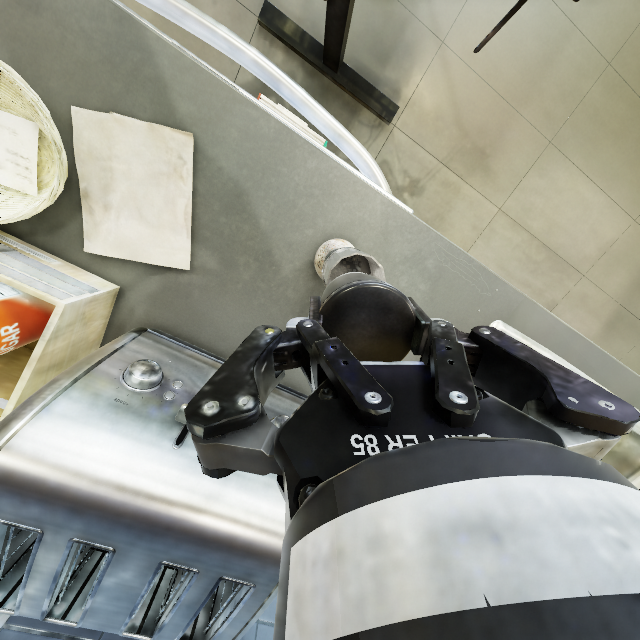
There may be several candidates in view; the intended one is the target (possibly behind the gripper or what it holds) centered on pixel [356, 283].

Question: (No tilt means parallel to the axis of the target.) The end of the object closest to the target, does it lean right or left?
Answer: It leans right.
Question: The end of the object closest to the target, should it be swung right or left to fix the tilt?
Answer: It should be swung left.
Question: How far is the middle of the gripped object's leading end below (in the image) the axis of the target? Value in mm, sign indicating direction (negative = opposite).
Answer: 11.9
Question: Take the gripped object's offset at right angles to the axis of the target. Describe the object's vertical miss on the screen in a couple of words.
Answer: Too far down
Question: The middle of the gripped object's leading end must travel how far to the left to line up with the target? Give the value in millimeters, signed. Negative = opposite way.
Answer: -5.5
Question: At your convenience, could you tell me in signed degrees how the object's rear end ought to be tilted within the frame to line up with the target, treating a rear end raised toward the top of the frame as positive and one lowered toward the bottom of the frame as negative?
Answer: +2°
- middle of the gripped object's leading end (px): x=353, y=304
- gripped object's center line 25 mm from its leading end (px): x=358, y=316
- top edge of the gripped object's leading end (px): x=355, y=271
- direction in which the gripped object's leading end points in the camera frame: [-0.01, -0.38, 0.93]
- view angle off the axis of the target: 16°
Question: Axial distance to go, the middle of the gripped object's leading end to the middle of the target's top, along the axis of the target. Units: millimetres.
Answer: Hard to tell at this size: probably 17 to 39 mm. A closer look would settle it.
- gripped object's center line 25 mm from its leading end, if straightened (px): x=359, y=315
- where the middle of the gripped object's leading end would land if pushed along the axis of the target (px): x=349, y=297
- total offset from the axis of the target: 13.2 mm
